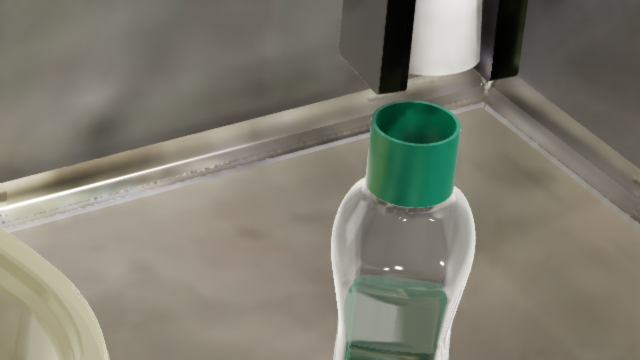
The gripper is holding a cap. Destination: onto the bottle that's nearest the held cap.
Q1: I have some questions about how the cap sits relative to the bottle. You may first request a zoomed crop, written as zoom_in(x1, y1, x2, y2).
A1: zoom_in(310, 0, 540, 230)
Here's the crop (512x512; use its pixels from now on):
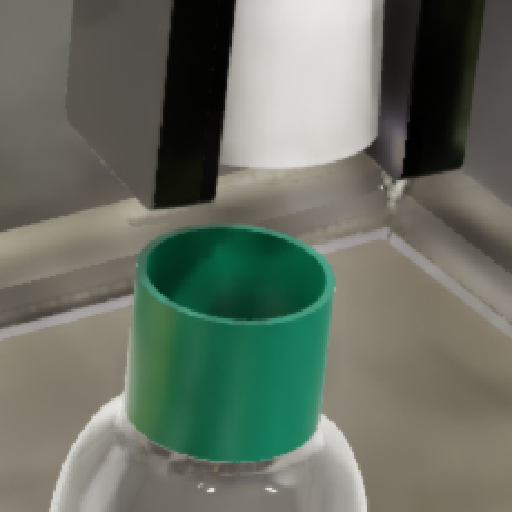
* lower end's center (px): (263, 124)
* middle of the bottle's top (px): (236, 273)
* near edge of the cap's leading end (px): (257, 169)
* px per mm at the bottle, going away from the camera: 5.0
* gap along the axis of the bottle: 19 mm
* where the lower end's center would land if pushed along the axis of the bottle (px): (245, 289)
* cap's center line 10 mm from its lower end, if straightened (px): (273, 35)
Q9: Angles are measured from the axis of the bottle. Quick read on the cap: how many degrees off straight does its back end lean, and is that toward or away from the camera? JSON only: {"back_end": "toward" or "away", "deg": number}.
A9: {"back_end": "away", "deg": 6}
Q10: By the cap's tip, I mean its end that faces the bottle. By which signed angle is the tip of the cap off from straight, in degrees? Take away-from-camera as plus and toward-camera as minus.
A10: -6°
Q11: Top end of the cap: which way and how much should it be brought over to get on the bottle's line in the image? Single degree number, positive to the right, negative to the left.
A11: 4°
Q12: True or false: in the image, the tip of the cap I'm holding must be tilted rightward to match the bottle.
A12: False
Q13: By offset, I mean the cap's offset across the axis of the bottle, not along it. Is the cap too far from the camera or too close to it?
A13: Too close to the camera, by 3 mm.
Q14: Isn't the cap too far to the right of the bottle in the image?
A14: Yes
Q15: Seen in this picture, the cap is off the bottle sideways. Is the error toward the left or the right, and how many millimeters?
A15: Toward the right, 1 mm
